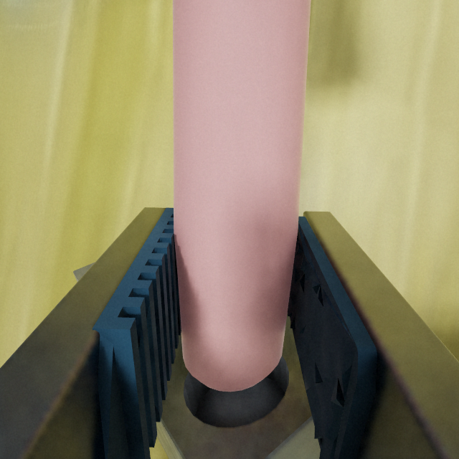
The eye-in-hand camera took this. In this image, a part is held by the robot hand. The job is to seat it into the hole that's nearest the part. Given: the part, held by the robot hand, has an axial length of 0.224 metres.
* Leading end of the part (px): [232, 358]
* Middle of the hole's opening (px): [235, 377]
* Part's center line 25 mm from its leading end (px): [233, 270]
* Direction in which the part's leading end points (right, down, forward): [0.00, 0.89, 0.45]
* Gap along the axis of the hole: 4.4 mm
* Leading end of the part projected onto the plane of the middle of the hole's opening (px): [234, 370]

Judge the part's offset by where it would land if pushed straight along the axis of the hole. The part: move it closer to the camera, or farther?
Closer

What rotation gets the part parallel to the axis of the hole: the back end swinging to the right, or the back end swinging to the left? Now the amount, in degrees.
6.9° left

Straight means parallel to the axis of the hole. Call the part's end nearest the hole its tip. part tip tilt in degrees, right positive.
-6.9
